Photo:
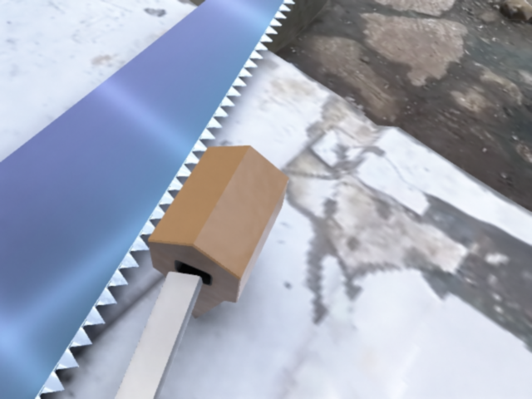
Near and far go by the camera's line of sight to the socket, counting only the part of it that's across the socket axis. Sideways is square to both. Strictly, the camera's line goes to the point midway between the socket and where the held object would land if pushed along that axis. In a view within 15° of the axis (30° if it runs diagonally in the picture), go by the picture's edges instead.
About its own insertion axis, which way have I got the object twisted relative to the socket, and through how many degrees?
Counterclockwise, through 6 degrees.
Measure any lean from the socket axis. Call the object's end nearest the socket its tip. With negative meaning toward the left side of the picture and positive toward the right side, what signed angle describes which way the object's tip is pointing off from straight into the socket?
-7°
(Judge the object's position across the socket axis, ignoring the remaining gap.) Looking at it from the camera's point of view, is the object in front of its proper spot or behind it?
front
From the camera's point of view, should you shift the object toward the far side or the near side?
The far side
